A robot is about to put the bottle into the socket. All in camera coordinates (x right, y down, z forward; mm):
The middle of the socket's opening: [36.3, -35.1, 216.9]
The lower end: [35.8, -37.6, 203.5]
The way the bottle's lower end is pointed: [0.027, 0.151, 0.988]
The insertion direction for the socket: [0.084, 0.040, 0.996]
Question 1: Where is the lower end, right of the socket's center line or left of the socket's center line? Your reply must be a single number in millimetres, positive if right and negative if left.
+0.6
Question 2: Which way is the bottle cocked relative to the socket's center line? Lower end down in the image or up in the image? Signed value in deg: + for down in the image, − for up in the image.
+6
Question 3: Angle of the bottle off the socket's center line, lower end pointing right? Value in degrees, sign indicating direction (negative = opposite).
-3
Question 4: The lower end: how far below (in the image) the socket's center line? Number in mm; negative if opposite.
-1.9
